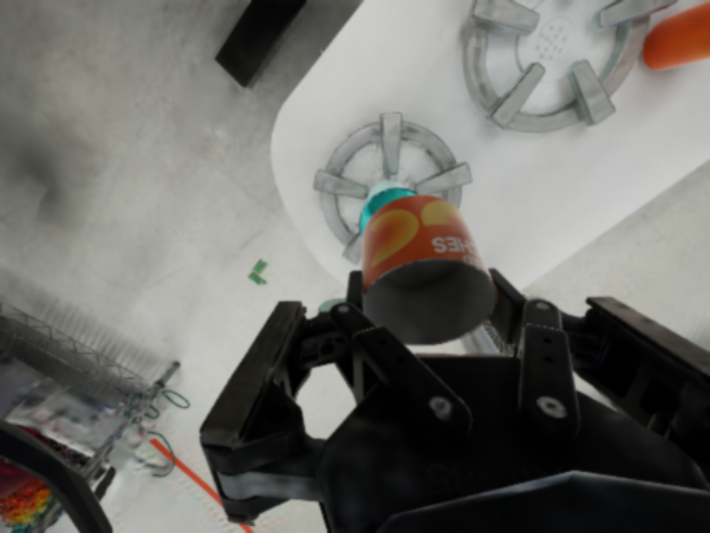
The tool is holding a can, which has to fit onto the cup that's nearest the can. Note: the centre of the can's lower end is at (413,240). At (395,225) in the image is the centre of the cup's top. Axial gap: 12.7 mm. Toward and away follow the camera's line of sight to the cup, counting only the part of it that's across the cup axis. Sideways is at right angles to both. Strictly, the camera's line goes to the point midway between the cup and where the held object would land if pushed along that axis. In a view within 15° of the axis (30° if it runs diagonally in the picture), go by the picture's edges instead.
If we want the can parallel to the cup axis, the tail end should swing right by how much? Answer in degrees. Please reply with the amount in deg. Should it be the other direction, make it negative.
7

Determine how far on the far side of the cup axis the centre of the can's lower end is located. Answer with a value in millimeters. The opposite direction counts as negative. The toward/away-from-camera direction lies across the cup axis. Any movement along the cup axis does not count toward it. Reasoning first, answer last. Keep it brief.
Leading end at (413,240), cup at (395,225)
Gap along the axis ≈ 12.7 mm
Pushed straight on, it lands at (410,234)
Its miss has a component of 13.9 px away from the camera
Scale that way ≈ 1.44 px/mm
Offset = 13.9 / 1.44 = 9.7 mm
Answer: 9.7

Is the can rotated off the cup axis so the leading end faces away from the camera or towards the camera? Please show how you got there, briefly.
If it were straight, the can would be seen about 21° from end-on
It's seen about 38° from end-on
Its tail end leans 38 - 21 = 17° away from the camera, so its leading end points towards the camera
Answer: Towards
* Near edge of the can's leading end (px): (395,198)
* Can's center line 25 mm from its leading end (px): (418,267)
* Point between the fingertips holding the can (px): (417,280)
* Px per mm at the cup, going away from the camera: 1.5
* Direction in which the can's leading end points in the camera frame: [0.02, -0.67, 0.74]
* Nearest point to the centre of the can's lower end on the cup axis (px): (397,231)
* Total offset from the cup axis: 11.9 mm
